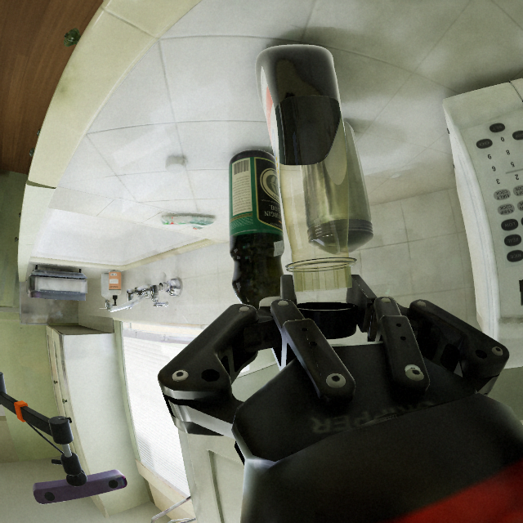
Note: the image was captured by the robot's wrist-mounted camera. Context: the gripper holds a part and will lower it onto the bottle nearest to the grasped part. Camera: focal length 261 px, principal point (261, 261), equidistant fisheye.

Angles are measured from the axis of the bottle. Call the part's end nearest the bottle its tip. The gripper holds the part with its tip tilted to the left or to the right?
The tip is tilted to the right.
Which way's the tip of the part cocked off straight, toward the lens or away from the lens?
Toward
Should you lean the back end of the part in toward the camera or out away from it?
toward
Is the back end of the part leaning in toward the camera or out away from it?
away
